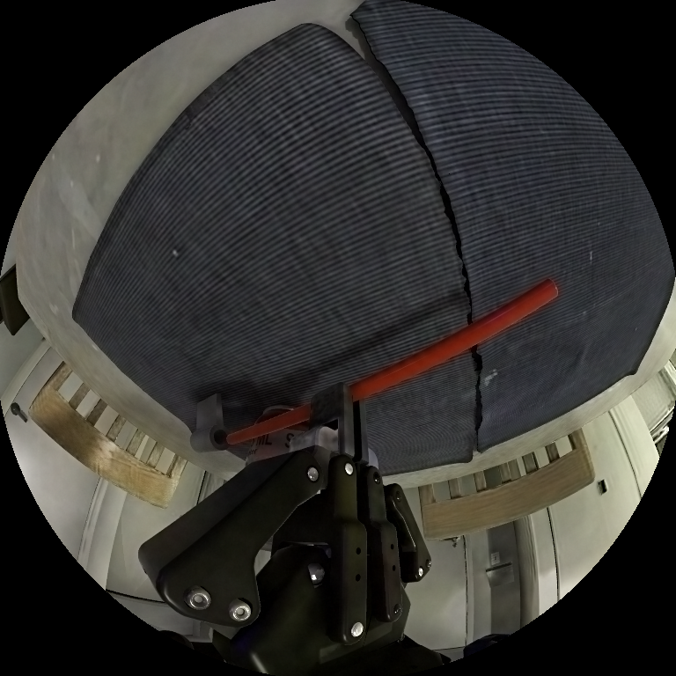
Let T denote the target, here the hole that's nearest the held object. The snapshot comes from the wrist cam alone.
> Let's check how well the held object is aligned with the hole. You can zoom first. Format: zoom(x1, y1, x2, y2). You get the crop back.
zoom(180, 380, 280, 480)
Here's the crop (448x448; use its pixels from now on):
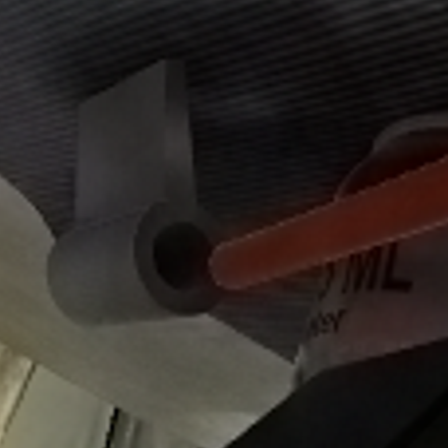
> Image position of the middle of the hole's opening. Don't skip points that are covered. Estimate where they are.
(184, 256)
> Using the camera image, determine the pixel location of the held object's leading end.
(228, 267)
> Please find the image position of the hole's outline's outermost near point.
(154, 263)
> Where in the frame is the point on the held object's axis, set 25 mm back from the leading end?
(299, 243)
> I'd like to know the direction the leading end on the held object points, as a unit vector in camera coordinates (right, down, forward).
[-0.78, 0.46, 0.43]
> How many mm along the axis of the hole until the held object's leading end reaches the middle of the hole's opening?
16.3 mm
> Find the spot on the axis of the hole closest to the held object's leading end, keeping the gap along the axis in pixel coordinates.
(227, 246)
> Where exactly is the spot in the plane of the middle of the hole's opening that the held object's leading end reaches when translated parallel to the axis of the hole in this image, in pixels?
(185, 276)
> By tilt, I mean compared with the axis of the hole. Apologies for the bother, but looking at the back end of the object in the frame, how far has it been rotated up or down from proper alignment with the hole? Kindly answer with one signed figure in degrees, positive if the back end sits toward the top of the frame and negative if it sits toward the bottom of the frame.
+3°
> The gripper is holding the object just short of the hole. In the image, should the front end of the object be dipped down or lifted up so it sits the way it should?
up
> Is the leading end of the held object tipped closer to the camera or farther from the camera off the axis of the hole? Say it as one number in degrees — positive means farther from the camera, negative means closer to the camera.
3
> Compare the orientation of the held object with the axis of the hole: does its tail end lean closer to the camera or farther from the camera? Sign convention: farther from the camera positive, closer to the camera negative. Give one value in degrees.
-3
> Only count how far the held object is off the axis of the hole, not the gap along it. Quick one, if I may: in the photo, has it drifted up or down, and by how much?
Down, 3.8 mm
